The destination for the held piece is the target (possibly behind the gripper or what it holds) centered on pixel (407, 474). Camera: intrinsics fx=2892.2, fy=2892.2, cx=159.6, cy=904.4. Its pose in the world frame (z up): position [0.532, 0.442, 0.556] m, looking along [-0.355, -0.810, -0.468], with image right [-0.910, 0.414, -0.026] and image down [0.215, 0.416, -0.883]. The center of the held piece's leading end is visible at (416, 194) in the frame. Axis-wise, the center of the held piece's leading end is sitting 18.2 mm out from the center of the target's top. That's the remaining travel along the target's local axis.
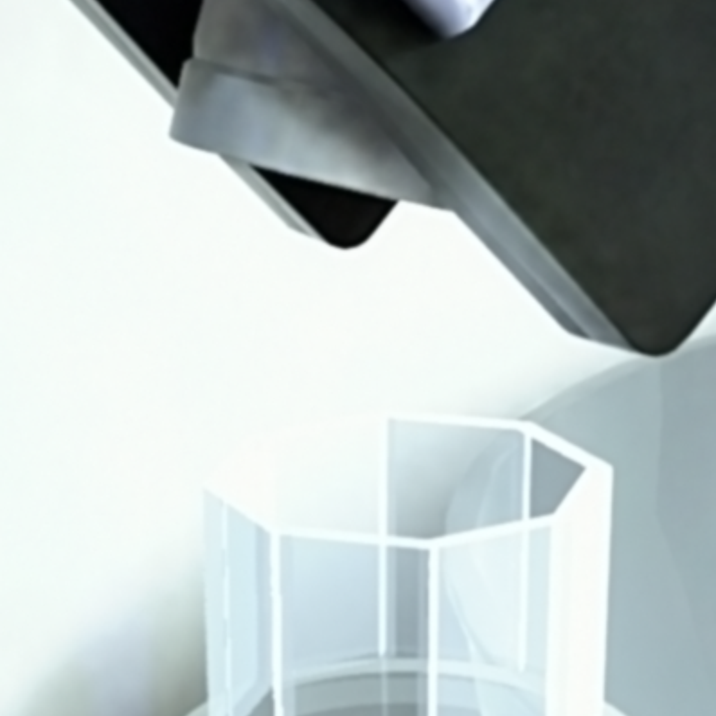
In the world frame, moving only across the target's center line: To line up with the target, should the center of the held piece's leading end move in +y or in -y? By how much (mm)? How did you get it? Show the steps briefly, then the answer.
Move right ≈ -0.3 mm, along [-0.87, 0.49, 0.00]
Move away from the camera ≈ 0.2 mm, along [-0.49, -0.87, 0.00]
y: -0.3 × 0.49 + 0.2 × -0.87 = -0.3 mm
Answer: -y, 0.3 mm
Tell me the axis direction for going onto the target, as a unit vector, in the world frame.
[0.00, 0.00, -1.00]
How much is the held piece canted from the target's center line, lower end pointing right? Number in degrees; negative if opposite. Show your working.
Lower end at (416, 194)
10 mm back along its center line: (455, 29)
If it were straight, that would be at (418, 28)
The difference has a component of 36.7 px right
At about 16.62 px/mm, that's 36.7 / 16.62 = 2.2 mm
Its back end leans asin(2.2 / 10) = 13° that way, so its lower end points left
Answer: -13
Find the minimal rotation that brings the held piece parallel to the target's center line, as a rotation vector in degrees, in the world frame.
[-4, 17, 0]
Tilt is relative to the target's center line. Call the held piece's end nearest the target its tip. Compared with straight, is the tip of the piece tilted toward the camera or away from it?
The tip is tilted 11° toward the camera.
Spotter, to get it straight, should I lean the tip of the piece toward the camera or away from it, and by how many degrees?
Away from the camera, 11°
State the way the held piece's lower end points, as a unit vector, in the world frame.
[0.29, 0.06, -0.96]
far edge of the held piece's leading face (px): (406, 180)
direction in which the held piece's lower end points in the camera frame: [-0.21, 0.93, 0.29]
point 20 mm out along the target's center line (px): (412, 164)
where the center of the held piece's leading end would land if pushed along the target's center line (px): (412, 475)
